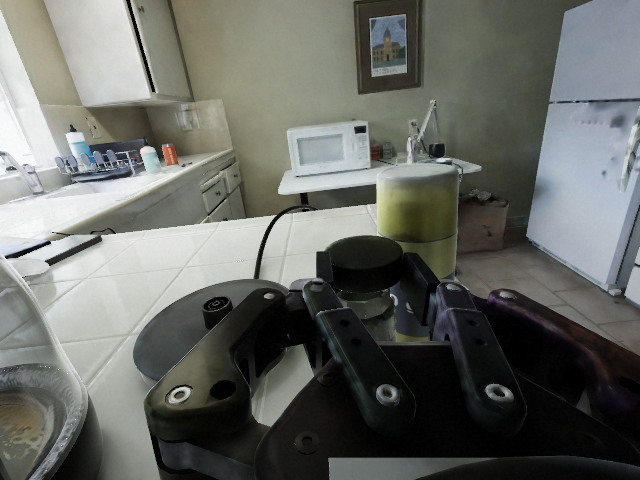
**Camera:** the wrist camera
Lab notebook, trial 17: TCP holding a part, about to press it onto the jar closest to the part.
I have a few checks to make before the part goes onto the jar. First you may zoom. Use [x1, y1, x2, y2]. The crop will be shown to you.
[310, 230, 460, 380]
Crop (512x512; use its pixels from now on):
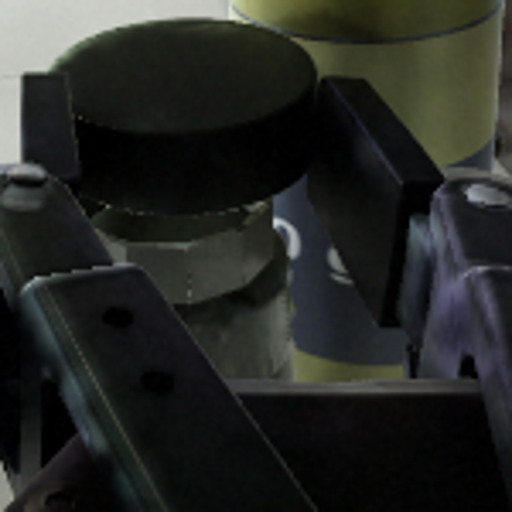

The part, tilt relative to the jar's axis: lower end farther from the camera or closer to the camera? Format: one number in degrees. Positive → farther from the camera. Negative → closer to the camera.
1

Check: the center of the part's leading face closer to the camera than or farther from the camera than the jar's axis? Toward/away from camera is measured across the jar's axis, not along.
Closer

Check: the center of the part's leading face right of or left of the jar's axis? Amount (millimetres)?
Right, 3 mm

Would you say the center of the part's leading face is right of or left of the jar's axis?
Right

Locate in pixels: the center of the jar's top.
(166, 188)

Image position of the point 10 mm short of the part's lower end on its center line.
(178, 92)

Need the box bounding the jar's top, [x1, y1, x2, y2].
[61, 137, 272, 248]

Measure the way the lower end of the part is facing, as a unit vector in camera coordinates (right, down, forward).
[0.12, 0.91, 0.40]

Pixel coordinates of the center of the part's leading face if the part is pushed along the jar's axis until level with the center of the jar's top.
(186, 213)

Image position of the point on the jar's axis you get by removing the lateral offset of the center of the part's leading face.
(162, 122)

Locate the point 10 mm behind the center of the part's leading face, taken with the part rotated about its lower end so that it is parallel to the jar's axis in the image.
(178, 92)
